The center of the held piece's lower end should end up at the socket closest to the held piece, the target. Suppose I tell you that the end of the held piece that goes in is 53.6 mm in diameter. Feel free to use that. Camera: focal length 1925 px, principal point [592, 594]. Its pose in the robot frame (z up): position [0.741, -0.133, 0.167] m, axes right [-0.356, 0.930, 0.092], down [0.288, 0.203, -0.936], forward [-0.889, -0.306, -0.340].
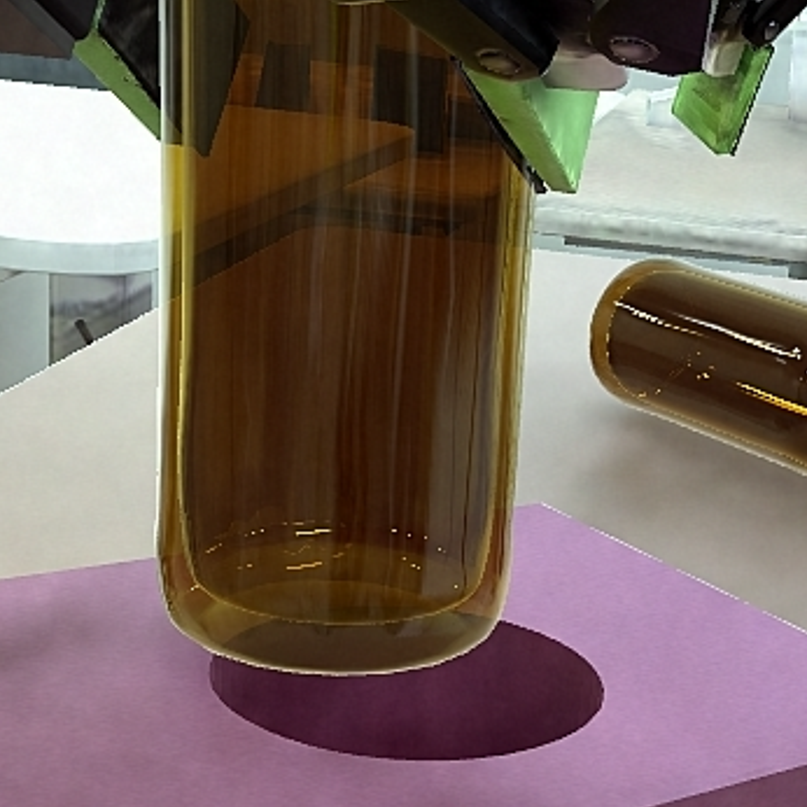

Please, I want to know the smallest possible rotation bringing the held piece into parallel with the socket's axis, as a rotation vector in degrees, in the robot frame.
[-1, 0, 0]
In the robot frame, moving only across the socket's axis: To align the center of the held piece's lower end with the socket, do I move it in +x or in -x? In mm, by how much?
5.5 mm +x
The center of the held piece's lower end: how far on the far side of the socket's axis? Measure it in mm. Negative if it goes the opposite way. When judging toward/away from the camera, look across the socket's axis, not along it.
11.8
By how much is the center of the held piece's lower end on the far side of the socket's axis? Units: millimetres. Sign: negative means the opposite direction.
11.8
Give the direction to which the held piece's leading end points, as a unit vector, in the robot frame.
[0.01, 0.02, -1.00]
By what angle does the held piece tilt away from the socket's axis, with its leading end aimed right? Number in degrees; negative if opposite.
0.7
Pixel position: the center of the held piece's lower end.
[333, 622]
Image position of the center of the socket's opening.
[408, 676]
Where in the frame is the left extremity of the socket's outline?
[208, 665]
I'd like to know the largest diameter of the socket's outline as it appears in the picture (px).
395
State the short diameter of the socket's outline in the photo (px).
153
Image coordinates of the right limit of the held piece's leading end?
[491, 629]
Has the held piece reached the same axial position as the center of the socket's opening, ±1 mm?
No
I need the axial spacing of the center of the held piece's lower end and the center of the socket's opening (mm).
3.2
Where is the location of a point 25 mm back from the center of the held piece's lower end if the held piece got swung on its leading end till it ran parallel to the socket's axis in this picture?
[341, 466]
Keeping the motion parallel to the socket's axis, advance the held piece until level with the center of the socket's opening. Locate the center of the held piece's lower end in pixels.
[332, 642]
